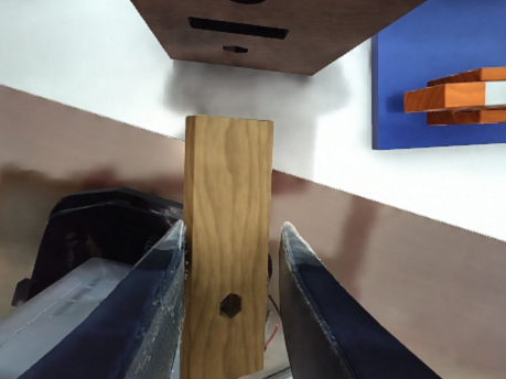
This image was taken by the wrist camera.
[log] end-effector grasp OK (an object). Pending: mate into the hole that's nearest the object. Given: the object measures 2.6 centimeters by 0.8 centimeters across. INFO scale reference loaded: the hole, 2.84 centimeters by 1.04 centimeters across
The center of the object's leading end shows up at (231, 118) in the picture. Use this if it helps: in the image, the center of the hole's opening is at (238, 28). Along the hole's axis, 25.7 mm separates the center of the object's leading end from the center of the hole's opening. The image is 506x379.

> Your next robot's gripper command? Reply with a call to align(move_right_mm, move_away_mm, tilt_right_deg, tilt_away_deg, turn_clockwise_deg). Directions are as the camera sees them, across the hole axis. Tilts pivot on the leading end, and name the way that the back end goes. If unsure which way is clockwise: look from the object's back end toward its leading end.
align(-0.4, -0.3, -4, 2, -26)
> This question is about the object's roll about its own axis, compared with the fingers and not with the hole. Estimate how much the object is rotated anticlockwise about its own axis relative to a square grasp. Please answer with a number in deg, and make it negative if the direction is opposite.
-27
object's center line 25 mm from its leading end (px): (228, 201)
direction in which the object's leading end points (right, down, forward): [0.04, -1.00, -0.07]
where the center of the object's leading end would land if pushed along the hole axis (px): (239, 29)
